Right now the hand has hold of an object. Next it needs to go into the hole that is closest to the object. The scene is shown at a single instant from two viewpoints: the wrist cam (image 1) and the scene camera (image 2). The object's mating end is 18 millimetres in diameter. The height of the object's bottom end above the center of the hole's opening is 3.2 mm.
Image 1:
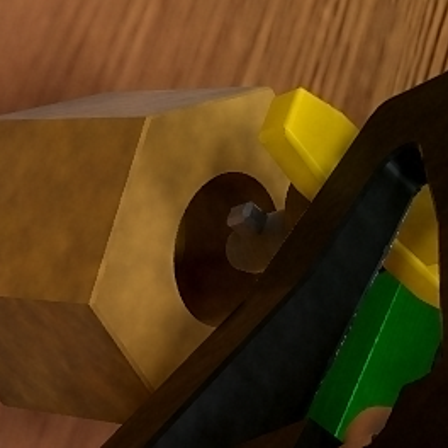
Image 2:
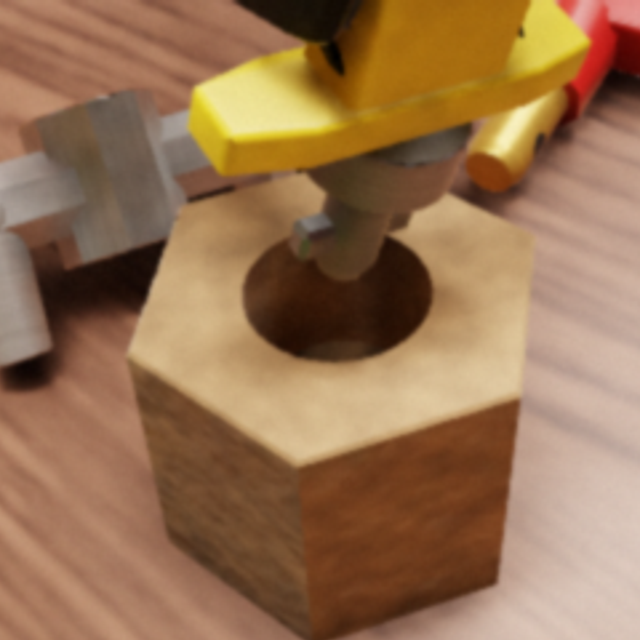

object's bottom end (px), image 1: (238, 250)
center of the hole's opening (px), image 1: (229, 248)
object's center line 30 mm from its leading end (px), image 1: (388, 204)
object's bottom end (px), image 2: (339, 263)
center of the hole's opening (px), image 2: (336, 291)
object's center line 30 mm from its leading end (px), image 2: (402, 71)
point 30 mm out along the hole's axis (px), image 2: (328, 88)
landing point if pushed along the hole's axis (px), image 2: (340, 282)
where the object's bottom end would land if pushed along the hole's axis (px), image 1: (222, 250)
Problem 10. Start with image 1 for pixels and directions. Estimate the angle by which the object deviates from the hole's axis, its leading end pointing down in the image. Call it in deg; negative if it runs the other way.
14.2
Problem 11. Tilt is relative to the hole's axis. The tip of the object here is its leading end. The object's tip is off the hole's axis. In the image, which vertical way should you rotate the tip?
Up
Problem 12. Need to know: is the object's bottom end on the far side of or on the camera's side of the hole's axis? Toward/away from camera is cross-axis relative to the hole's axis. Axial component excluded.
camera's side
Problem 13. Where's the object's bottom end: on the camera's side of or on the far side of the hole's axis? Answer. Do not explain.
camera's side
